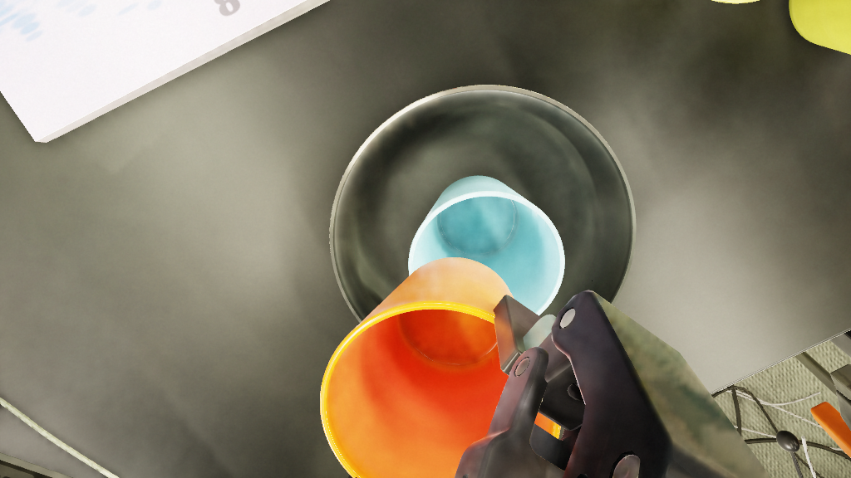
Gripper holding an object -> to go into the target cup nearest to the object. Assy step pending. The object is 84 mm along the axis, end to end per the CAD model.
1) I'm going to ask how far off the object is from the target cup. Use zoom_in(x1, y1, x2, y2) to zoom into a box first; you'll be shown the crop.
zoom_in(310, 70, 670, 430)
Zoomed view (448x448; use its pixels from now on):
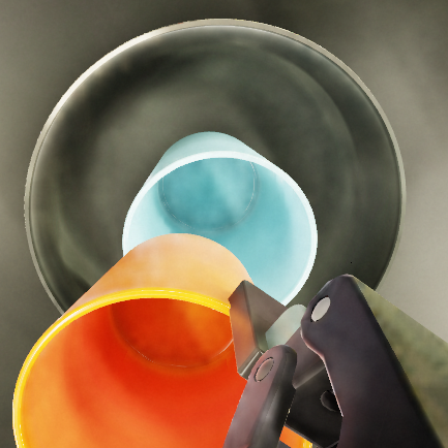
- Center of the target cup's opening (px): (219, 245)
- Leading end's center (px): (180, 302)
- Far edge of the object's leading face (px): (188, 369)
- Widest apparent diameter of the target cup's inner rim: 183 px
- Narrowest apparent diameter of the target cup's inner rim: 167 px
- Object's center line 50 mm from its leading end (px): (169, 367)
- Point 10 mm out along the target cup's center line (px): (221, 254)
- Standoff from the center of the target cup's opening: 0.0304 m
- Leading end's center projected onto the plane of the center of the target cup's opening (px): (178, 268)
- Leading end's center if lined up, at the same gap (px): (225, 276)
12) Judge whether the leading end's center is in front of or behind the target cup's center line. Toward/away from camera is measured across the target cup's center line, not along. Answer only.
Behind
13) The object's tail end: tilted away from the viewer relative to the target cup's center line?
No
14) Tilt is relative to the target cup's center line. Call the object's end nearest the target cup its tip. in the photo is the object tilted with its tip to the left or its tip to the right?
right
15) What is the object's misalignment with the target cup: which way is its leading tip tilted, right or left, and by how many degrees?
Right, 4 degrees
